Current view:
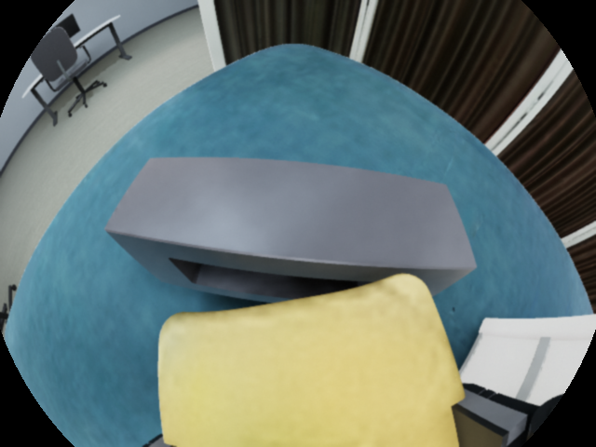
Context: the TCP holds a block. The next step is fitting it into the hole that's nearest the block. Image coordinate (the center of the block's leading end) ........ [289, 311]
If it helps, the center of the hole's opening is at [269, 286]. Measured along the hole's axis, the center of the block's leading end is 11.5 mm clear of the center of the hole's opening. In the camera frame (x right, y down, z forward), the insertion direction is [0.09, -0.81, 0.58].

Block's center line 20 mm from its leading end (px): [301, 379]
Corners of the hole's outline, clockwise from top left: [166, 257], [379, 282], [356, 303], [192, 283]
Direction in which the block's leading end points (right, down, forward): [-0.16, -0.75, 0.64]
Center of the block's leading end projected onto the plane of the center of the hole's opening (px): [293, 275]
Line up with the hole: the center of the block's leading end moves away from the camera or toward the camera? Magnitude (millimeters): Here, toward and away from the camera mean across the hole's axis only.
Away, 14 mm
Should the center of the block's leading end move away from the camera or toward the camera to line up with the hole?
Away
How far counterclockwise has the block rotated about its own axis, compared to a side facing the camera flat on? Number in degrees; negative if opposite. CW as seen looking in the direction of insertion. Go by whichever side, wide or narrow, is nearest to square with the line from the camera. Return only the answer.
6
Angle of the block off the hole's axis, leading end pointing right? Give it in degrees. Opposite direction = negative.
-14
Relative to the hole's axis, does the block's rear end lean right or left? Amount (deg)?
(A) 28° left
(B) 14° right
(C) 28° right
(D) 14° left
B
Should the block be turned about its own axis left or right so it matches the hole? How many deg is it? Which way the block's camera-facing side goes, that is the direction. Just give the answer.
Right, 9°
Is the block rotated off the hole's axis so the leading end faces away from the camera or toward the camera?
Away
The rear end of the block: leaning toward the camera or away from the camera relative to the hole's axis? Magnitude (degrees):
Toward, 6°
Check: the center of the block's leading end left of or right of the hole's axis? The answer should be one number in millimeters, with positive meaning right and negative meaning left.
8
